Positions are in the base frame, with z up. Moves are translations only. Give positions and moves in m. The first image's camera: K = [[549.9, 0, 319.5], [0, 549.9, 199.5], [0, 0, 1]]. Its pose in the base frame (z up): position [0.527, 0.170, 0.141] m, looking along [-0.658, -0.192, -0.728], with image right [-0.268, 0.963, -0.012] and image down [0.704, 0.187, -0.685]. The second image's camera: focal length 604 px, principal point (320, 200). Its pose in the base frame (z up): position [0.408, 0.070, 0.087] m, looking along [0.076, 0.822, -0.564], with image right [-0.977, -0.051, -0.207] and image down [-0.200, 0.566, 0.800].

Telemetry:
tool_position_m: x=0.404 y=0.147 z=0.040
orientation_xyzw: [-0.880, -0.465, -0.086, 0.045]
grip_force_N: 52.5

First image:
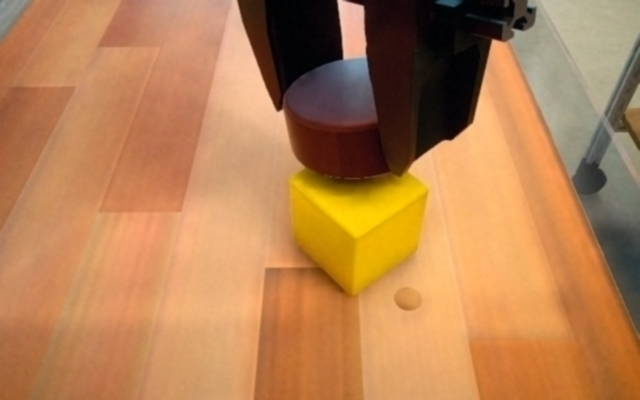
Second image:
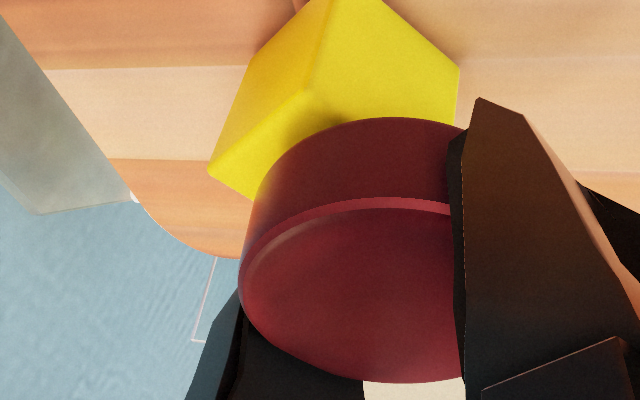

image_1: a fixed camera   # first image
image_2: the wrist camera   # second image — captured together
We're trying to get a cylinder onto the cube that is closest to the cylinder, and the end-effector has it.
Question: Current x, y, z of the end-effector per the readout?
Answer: x=0.404 y=0.147 z=0.040
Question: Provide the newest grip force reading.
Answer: 52.5 N
